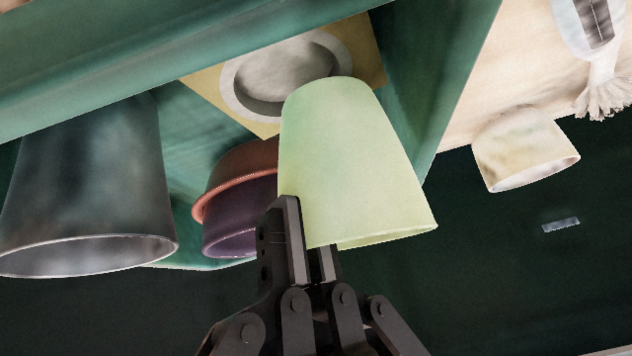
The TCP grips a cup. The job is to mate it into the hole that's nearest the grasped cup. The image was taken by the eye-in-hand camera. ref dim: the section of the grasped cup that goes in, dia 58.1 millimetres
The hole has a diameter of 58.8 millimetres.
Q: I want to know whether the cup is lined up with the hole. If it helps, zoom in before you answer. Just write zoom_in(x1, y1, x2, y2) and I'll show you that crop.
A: zoom_in(90, 0, 440, 350)
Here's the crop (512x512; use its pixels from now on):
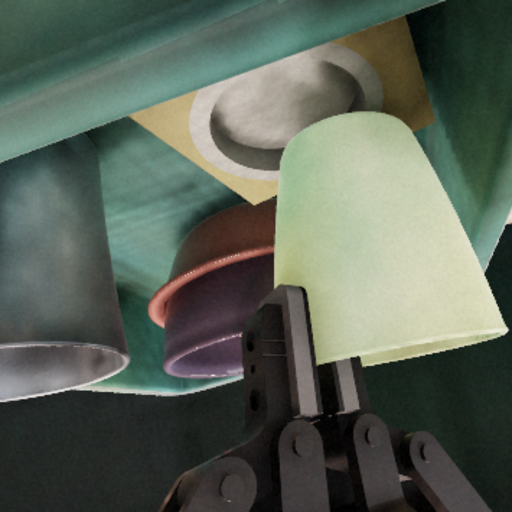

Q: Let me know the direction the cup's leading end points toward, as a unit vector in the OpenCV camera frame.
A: [-0.18, -0.94, 0.29]

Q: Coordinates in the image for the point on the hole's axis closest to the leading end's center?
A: [294, 139]

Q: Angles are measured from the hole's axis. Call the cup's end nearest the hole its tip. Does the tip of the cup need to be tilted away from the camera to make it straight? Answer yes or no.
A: yes

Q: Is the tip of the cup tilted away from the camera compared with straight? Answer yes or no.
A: no

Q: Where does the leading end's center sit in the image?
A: [345, 151]

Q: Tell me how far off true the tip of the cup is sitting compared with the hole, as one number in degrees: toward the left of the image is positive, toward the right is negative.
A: -4°

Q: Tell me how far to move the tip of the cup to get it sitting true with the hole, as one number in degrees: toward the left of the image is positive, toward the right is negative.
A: 4°

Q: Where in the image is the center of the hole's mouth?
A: [290, 123]

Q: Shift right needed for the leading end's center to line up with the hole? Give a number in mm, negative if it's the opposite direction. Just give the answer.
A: -17.9

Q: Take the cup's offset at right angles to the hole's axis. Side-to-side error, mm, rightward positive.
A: 17.9 mm

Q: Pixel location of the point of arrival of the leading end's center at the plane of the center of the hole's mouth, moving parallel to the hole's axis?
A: [341, 136]

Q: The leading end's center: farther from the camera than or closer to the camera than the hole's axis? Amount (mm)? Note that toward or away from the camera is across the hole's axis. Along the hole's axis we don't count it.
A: farther, 16.4 mm

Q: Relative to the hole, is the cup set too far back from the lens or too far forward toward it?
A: Too far back from the lens, 16.4 mm.

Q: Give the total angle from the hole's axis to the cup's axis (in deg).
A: 6°
